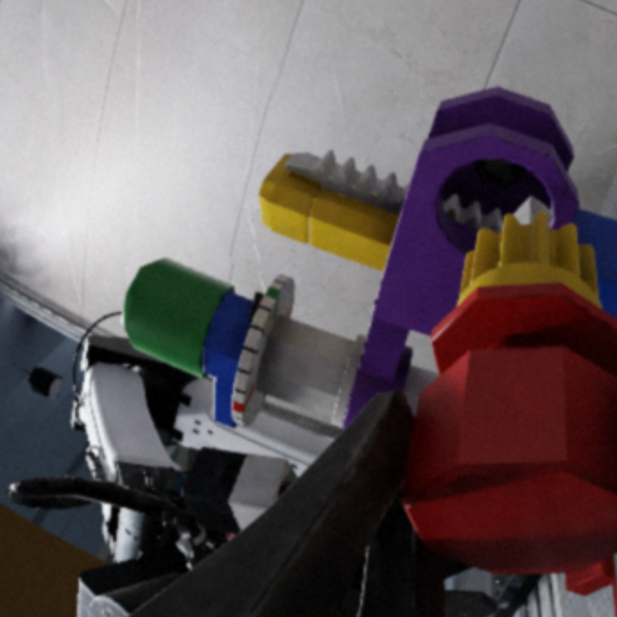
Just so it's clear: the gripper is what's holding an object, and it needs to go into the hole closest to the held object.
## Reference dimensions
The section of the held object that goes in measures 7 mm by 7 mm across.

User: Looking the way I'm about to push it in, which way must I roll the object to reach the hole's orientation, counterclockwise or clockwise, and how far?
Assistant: Counterclockwise, 19°.
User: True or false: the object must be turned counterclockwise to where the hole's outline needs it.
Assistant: True
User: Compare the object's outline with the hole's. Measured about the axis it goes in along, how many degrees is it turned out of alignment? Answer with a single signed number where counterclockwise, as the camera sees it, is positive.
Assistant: -19 degrees
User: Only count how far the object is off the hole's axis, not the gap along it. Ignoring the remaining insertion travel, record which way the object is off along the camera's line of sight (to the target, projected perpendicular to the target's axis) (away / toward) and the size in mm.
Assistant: Toward, 4.8 mm
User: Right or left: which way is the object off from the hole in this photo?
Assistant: It's off to the right.
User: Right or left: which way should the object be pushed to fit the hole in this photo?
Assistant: It should be pushed to the left.
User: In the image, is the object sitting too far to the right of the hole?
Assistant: Yes
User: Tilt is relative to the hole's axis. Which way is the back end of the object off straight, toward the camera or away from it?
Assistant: Away from the camera, by 3°.
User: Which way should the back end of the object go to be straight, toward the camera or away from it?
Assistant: Toward the camera, by 3°.
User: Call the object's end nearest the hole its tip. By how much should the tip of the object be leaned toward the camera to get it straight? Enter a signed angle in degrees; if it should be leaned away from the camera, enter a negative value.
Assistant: -3°
